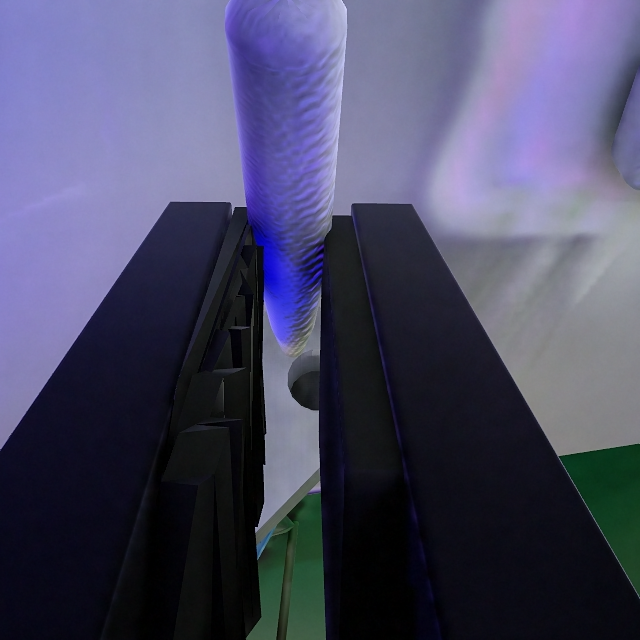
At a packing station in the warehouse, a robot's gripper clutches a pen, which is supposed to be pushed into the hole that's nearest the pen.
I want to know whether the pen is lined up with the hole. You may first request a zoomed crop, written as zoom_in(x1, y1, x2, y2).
zoom_in(160, 260, 410, 510)
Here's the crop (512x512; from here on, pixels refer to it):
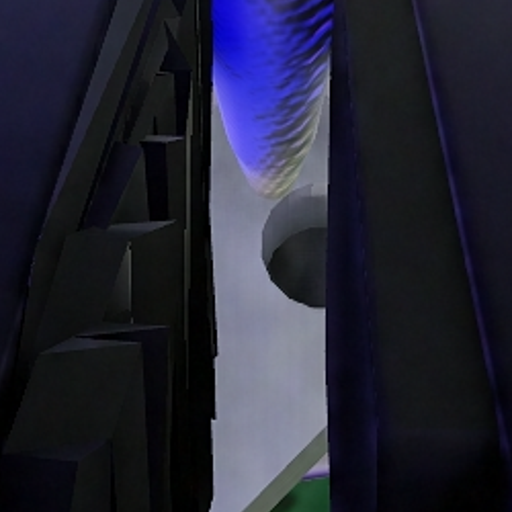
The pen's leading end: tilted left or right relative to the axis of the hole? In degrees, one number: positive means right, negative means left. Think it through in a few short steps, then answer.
Leading end at (272, 180)
20 mm back along its center line: (270, 54)
If it were straight, that would be at (268, 97)
The difference has a component of 2.2 px right
At about 17.73 px/mm, that's 2.2 / 17.73 = 0.1 mm
Its rear end leans asin(0.1 / 20) = 0° that way
Answer: 0
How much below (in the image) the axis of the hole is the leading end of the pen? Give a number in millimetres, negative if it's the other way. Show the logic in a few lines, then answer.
Leading end at (272, 180), hole at (325, 244)
Gap along the axis ≈ 3.8 mm
Pushed straight in, it lands at (273, 192)
Its miss has a component of 51.7 px up in the image
Scale that way ≈ 13.87 px/mm
Offset = 51.7 / 13.87 = 3.7 mm
Answer: -3.7
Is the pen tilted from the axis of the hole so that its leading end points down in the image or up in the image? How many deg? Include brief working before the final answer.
Leading end at (272, 180)
20 mm back along its center line: (270, 54)
If it were straight, that would be at (268, 97)
The difference has a component of 44.6 px up in the image
At about 16.93 px/mm, that's 44.6 / 16.93 = 2.6 mm
Its rear end leans asin(2.6 / 20) = 7° that way, so its leading end points down in the image
Answer: down, 7°
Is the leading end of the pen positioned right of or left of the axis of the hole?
left
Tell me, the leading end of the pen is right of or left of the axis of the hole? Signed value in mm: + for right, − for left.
-3.7
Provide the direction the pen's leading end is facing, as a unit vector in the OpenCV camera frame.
[-0.03, 0.39, 0.92]
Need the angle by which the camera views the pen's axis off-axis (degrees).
21°
